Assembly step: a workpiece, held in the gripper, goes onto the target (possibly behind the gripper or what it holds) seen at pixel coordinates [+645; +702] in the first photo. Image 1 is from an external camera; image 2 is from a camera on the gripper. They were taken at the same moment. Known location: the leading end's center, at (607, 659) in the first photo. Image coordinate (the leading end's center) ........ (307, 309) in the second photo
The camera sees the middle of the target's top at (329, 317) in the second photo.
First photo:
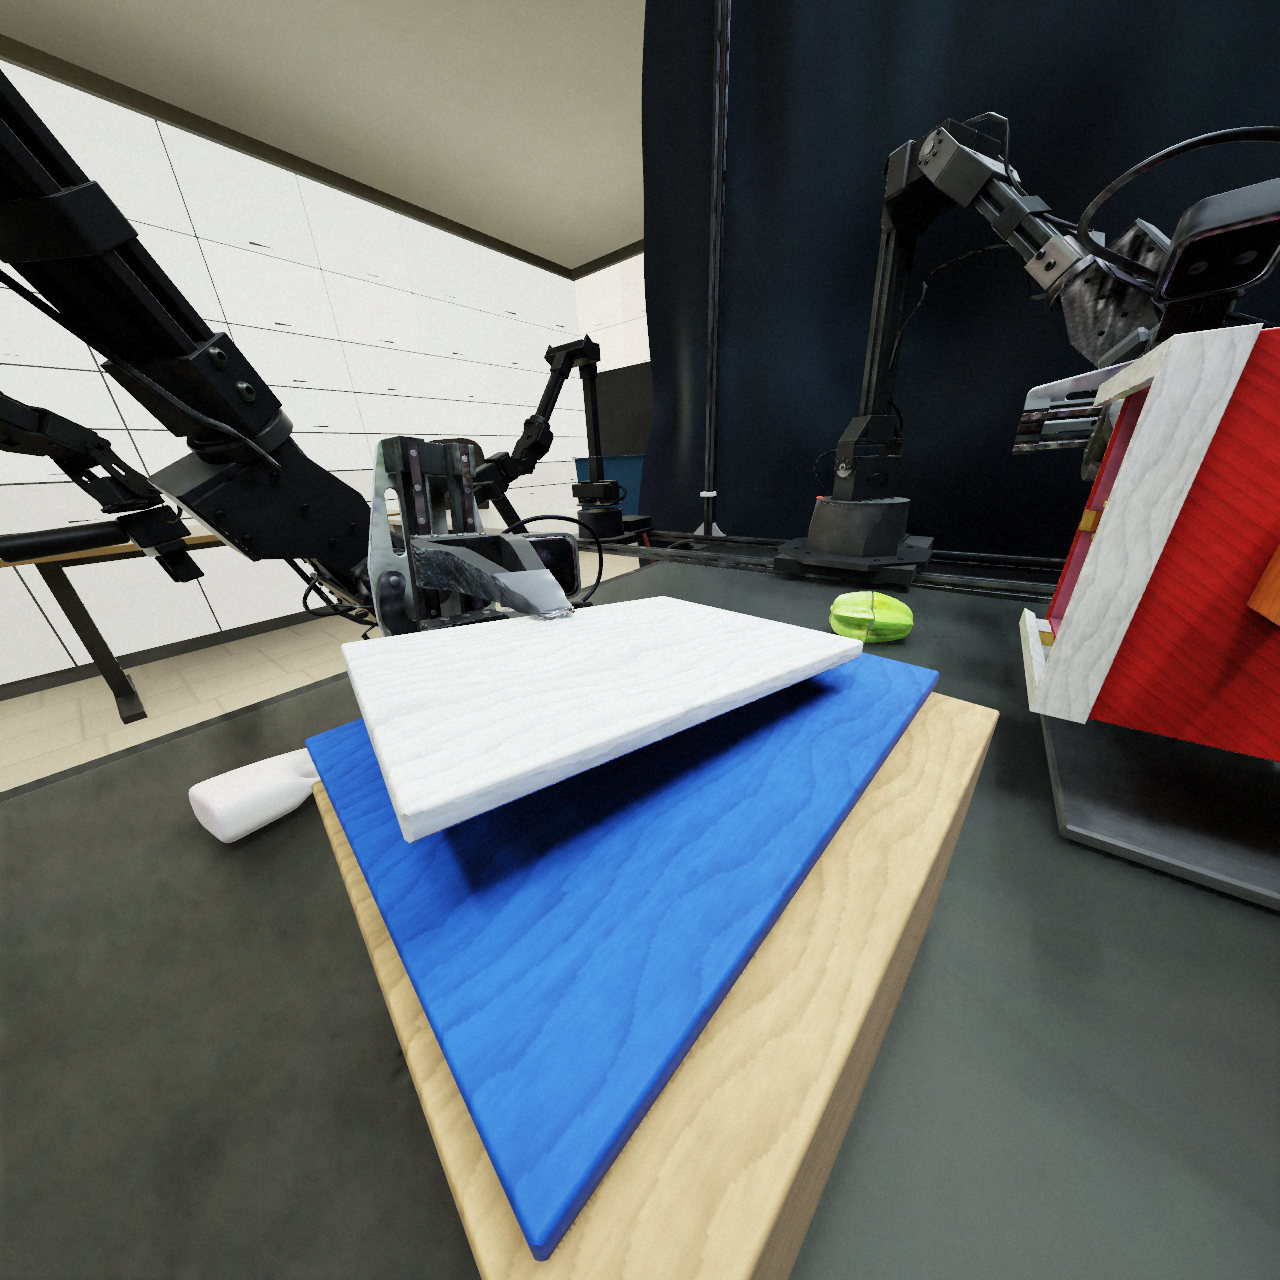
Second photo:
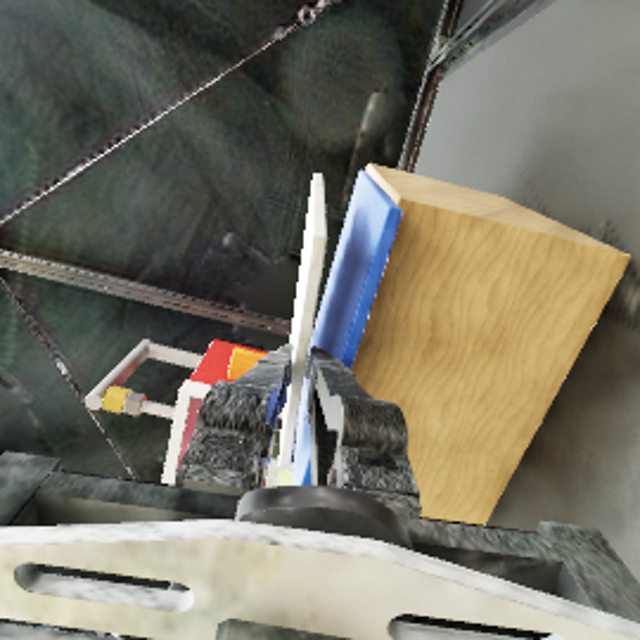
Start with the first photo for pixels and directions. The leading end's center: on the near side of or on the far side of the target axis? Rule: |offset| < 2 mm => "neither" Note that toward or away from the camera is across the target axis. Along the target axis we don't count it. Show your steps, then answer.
The first photo: leading end at (607, 659), target at (645, 702)
The second photo: leading end at (307, 309), target at (329, 317)
Let g be the gap along the axis, d the offset away from the first photo's camera, and s the offset to the right in the first photo
s ≈ -11.1 mm
In the first photo it looks 13.9 mm out along the axis: 0.85 g + 0.52 d + 0.02 s = 13.9
In the second photo it looks -1.1 mm across the axis (down is positive): 0.93 d + 0.37 s = -1.1
Solving: g = 14.6 mm, d = 3.2 mm
=> Far side
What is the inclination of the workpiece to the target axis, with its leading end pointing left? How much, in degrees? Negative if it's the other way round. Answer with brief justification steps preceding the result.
Leading end at (607, 659)
10 mm back along its center line: (607, 629)
If it were straight, that would be at (605, 630)
The difference has a component of 1.9 px right
At about 3.22 px/mm, that's 1.9 / 3.22 = 0.6 mm
Its rear end leans asin(0.6 / 10) = 3° that way, so its leading end points left
=> 3
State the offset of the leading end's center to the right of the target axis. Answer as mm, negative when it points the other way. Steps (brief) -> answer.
Leading end at (607, 659), target at (645, 702)
Gap along the axis ≈ 14.7 mm
Pushed straight on, it lands at (611, 699)
Its miss has a component of 33.6 px left
Scale that way ≈ 3.04 px/mm
Offset = 33.6 / 3.04 = 11.1 mm
=> -11.1
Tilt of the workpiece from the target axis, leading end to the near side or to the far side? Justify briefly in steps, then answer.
If it were straight, the workpiece would be seen about 65° from end-on
It's seen about 71° from end-on
Its rear end leans 71 - 65 = 6° to the far side, so its leading end points to the near side
=> Near side
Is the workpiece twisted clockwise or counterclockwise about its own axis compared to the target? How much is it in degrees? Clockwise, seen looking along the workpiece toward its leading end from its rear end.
7° clockwise
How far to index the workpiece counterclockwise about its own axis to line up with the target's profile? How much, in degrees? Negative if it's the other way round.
7
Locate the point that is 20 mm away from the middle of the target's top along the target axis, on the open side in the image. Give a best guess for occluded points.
(642, 646)
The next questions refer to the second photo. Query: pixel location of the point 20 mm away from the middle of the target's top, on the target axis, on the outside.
(297, 309)
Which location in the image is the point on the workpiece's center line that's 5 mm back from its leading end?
(298, 308)
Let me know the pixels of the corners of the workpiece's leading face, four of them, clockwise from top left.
(323, 173), (328, 236), (289, 470), (297, 347)
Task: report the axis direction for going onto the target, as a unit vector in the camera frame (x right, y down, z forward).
[0.97, 0.25, 0.01]
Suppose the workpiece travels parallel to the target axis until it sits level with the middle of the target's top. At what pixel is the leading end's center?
(332, 316)
